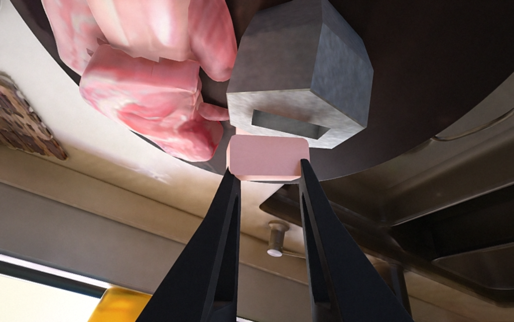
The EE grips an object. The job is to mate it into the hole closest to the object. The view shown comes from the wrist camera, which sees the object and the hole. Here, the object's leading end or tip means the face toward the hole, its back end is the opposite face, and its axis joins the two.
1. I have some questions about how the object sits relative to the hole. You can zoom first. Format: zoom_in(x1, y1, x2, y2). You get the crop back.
zoom_in(150, 50, 370, 270)
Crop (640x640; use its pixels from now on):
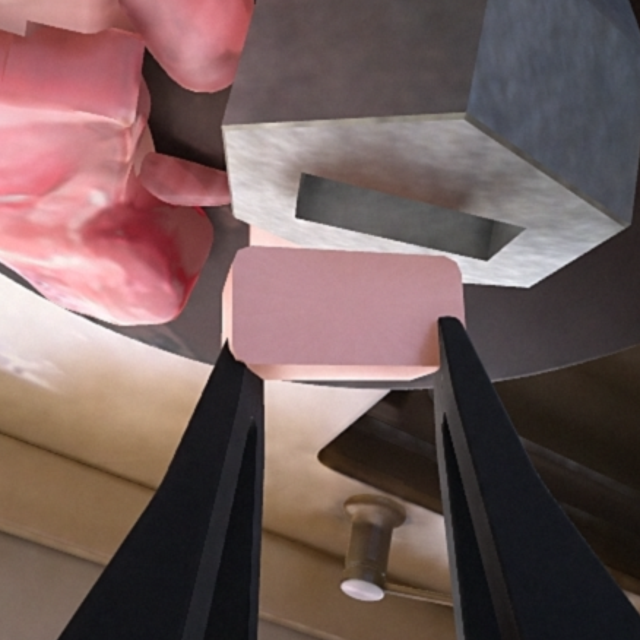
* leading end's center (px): (335, 268)
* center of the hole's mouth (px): (401, 222)
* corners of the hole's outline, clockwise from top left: (300, 172), (528, 227), (484, 263), (294, 217)
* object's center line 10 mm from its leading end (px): (337, 322)
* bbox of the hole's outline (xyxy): [294, 172, 528, 263]
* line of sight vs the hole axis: 68 degrees
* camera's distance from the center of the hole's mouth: 12.1 cm
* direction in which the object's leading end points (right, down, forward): [-0.02, -0.98, 0.20]
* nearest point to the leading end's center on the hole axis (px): (388, 283)
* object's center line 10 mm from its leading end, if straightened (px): (323, 321)
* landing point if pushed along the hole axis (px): (349, 206)

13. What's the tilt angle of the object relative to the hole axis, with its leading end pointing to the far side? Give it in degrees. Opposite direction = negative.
-1

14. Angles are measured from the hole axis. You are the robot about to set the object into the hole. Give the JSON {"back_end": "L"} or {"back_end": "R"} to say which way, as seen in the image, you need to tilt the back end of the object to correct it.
{"back_end": "L"}

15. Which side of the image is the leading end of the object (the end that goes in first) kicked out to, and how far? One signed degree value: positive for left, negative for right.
14°

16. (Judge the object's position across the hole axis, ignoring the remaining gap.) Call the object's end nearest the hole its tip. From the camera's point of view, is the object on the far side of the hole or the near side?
The near side

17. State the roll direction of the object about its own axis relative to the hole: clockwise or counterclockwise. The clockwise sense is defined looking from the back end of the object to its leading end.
clockwise

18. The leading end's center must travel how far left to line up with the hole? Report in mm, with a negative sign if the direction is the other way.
-10.0

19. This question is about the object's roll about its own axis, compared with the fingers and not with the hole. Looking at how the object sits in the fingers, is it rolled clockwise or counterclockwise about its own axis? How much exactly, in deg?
17 degrees clockwise

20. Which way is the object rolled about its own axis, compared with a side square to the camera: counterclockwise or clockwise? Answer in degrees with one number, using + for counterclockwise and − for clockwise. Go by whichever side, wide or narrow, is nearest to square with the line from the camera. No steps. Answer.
-15
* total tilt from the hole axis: 14 degrees
